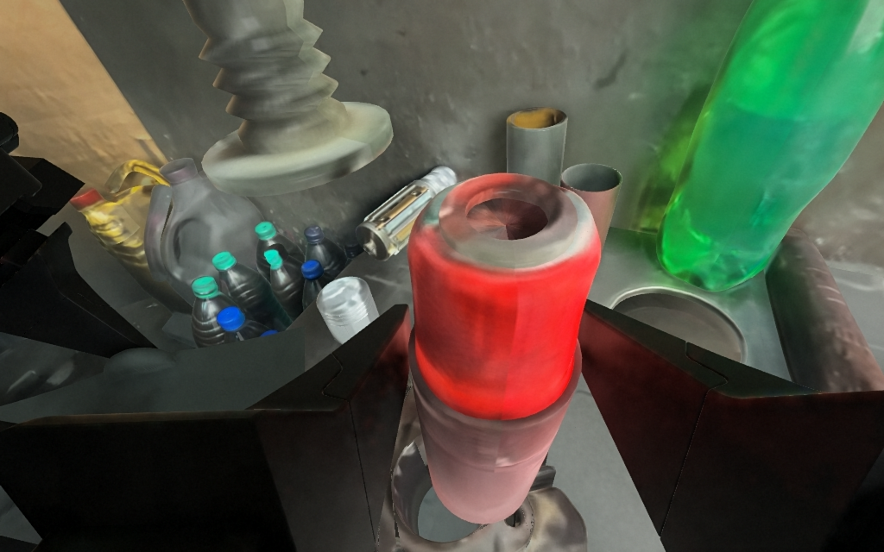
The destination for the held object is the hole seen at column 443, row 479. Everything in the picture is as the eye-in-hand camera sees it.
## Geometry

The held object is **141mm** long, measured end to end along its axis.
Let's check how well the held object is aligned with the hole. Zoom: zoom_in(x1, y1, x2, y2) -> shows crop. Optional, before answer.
zoom_in(170, 12, 710, 552)
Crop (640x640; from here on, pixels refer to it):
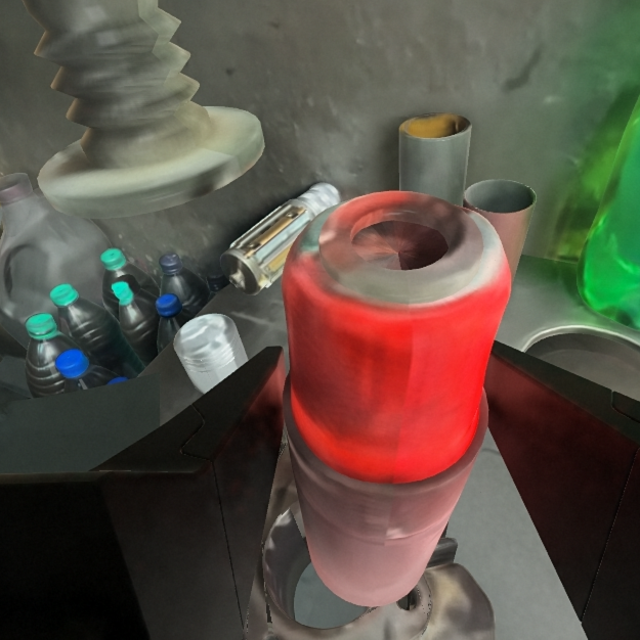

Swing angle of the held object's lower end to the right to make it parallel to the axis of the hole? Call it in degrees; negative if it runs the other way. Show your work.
Lower end at (367, 536)
50 mm back along its center line: (373, 479)
If it were straight, that would be at (359, 477)
The difference has a component of 12.8 px to the right
At about 3.25 px/mm, that's 12.8 / 3.25 = 3.9 mm
Its top leans asin(3.9 / 50) = 4° that way, so its lower end points to the left
So: 4

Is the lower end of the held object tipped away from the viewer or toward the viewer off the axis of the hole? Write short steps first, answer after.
If it were straight, the held object would be seen about 19° from end-on
It's seen about 18° from end-on
Its top leans 19 - 18 = 1° toward the viewer, so its lower end points away from the viewer
So: away

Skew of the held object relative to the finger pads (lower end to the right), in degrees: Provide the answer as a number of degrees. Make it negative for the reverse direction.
0

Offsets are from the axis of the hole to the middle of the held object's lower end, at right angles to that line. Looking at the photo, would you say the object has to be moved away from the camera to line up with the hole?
No

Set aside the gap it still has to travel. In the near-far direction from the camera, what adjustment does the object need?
Move it nearer the camera.
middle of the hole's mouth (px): (324, 553)
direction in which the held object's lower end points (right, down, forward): [0.03, 0.71, 0.71]
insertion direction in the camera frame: [0.12, 0.71, 0.69]
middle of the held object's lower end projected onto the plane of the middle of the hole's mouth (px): (368, 540)
